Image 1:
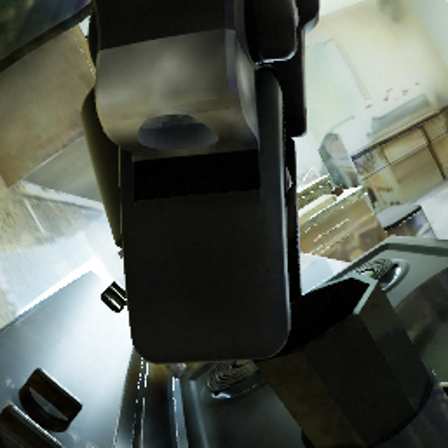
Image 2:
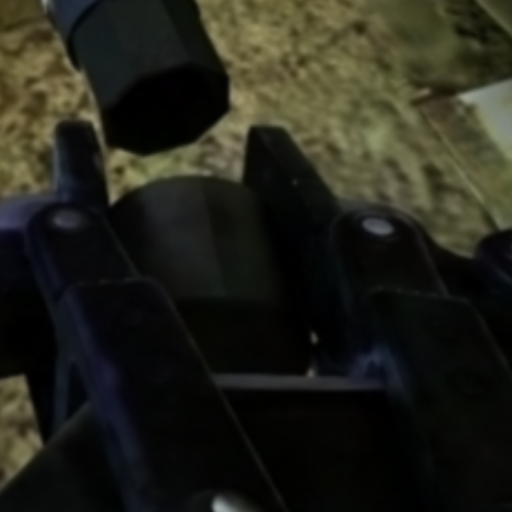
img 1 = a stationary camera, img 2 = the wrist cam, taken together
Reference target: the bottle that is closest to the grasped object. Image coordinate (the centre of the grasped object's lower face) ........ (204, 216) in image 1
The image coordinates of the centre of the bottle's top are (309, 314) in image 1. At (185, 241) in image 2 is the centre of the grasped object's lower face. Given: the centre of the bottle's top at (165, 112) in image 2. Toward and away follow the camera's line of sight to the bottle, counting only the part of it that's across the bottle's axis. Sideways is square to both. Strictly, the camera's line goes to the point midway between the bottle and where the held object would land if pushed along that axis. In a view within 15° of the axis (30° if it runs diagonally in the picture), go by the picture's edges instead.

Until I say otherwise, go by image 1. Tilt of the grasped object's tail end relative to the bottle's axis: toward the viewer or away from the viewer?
Away

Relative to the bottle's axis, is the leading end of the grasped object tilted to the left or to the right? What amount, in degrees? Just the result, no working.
12° left

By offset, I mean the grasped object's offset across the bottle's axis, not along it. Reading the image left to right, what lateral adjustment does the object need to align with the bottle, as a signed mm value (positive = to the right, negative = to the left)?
+6.5 mm

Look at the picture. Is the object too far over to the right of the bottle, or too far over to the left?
left

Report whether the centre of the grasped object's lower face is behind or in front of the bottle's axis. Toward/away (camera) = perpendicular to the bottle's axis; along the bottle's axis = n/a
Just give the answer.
Behind

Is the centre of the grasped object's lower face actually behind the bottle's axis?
Yes

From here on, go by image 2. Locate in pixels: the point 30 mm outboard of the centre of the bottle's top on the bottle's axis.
(222, 246)

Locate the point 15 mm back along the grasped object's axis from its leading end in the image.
(197, 310)

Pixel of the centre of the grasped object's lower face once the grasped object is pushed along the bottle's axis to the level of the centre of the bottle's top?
(144, 137)

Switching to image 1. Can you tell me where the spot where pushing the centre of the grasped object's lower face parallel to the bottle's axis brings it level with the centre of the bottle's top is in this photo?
(274, 327)

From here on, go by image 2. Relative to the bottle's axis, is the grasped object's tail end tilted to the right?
No

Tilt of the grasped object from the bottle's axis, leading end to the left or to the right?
Right
